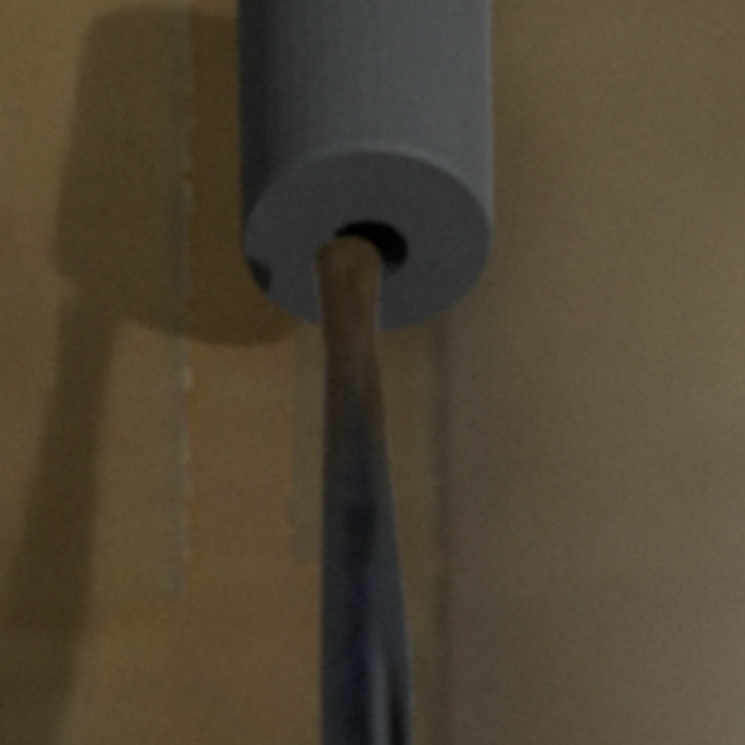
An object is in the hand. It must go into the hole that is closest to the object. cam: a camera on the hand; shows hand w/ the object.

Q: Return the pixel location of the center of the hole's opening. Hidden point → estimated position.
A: [366, 252]
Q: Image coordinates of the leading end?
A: [346, 261]
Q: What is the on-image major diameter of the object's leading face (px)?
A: 68 px
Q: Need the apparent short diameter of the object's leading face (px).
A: 48 px
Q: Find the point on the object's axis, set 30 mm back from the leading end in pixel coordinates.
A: [357, 660]
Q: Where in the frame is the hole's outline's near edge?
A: [366, 219]
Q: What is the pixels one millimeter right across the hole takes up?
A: 12.0
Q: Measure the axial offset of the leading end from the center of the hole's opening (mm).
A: 6.4 mm
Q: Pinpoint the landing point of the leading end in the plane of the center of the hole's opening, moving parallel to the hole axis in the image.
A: [345, 176]
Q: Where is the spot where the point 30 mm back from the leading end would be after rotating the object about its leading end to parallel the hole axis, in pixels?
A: [353, 659]
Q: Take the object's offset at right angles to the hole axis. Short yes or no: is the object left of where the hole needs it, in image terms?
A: Yes
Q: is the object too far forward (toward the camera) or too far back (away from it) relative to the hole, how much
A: too far forward, 7.8 mm
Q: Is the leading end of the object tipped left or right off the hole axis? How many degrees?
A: Left, 1 degree
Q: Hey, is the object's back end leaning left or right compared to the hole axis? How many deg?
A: Right, 1 degree
